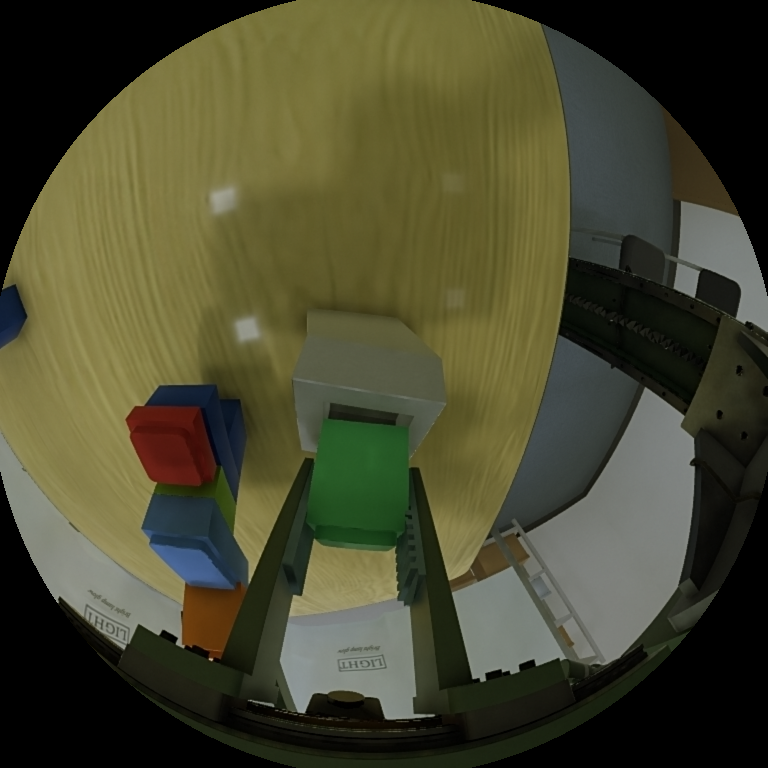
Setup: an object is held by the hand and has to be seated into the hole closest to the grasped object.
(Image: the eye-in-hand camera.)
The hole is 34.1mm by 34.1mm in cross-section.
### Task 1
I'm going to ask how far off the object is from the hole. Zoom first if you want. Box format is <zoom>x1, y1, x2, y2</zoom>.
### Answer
<zoom>240, 320, 480, 560</zoom>
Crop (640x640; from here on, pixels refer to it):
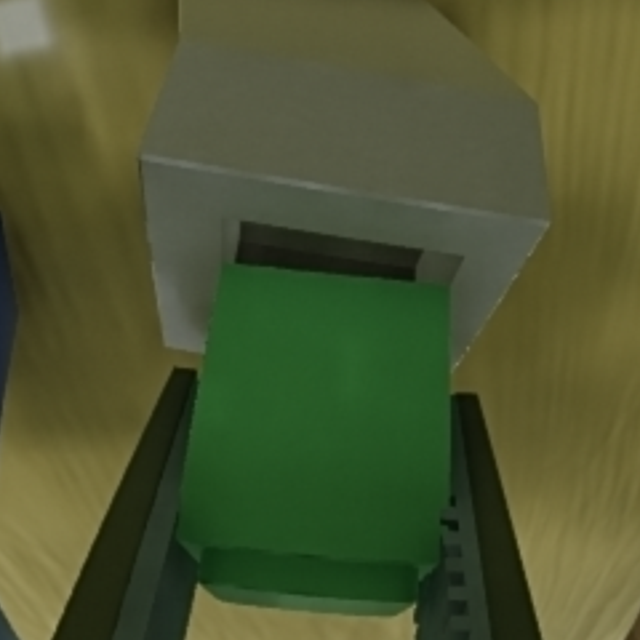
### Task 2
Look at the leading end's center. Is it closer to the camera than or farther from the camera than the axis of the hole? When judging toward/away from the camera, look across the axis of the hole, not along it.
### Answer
farther
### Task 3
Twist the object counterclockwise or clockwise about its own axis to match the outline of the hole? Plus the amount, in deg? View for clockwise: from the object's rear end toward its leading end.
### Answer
clockwise, 5°
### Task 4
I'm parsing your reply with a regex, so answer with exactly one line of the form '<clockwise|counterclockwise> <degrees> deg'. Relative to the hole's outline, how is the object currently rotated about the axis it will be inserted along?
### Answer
counterclockwise 5 deg
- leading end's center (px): (331, 325)
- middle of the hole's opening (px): (328, 297)
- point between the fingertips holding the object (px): (320, 446)
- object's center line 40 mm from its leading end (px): (308, 581)
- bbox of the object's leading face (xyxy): [221, 261, 450, 374]
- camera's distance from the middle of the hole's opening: 11.3 cm
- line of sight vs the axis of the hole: 60°
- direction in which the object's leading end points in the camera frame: [0.05, -0.77, 0.64]
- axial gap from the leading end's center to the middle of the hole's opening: 3.3 mm
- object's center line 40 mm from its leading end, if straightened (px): (304, 581)
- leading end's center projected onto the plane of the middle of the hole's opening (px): (333, 307)
